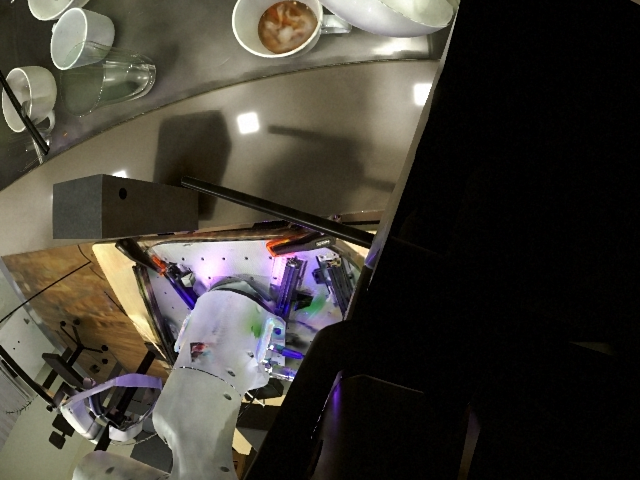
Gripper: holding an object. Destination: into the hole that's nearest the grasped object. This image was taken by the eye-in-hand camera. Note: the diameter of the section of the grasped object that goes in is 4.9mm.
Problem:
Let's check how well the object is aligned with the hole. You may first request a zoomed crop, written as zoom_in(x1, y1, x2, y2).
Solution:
zoom_in(100, 110, 250, 260)
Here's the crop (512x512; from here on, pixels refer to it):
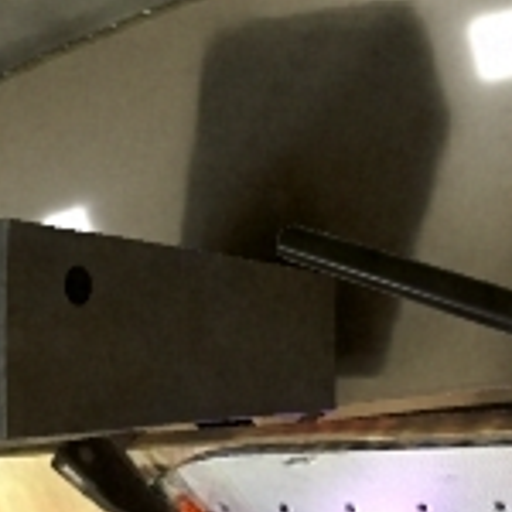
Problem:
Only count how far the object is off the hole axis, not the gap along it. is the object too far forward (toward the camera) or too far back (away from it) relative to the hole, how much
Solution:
too far back, 6.8 mm
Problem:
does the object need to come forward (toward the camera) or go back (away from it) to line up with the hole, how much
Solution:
forward, 6.8 mm
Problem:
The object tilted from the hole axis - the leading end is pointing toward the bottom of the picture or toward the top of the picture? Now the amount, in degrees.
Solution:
up, 17°
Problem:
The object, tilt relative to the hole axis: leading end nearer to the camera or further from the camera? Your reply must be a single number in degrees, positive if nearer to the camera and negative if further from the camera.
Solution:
-7
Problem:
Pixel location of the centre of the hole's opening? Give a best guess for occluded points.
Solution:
(78, 285)
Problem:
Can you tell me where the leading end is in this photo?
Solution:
(284, 240)
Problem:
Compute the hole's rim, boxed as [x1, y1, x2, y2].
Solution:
[64, 264, 91, 306]
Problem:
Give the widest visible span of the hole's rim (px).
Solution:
42 px
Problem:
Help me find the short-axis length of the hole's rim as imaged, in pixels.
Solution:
27 px
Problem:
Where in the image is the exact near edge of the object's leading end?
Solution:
(273, 240)
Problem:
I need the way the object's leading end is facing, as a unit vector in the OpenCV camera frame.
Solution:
[-0.94, -0.32, 0.13]
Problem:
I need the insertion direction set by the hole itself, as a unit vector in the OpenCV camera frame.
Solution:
[-1.00, 0.00, 0.10]
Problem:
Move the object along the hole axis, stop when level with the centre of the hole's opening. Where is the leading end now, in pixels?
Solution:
(108, 259)
